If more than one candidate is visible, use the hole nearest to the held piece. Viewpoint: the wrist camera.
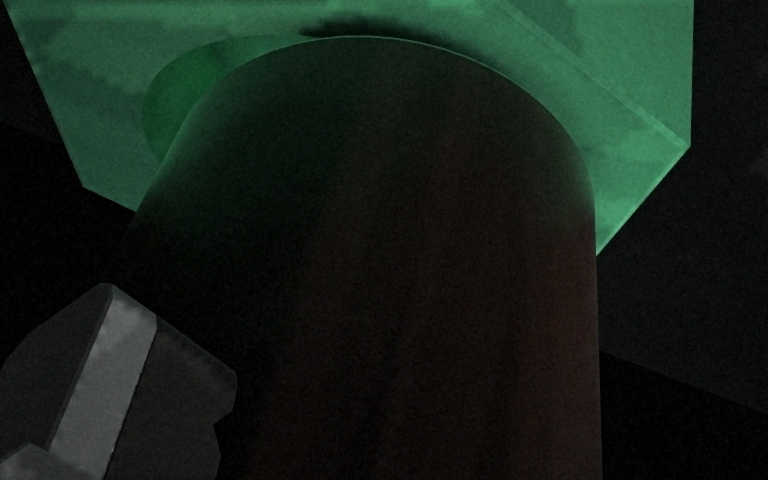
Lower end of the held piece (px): (376, 215)
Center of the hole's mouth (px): (330, 172)
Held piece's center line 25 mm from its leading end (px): (353, 315)
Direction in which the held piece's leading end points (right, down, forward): [0.16, -0.73, 0.67]
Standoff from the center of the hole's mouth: 0.0140 m
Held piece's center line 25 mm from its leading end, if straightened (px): (349, 331)
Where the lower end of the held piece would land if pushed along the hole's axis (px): (390, 156)
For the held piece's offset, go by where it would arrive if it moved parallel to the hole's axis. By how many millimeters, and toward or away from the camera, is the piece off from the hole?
11.9 mm toward the camera.
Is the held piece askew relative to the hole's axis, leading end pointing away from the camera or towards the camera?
Away
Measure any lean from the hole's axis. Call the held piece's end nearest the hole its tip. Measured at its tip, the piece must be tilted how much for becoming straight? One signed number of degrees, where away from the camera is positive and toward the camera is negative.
-15°
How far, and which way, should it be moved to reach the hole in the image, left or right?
11.4 mm left
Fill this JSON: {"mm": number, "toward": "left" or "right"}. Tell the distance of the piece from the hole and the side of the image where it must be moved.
{"mm": 11.4, "toward": "left"}
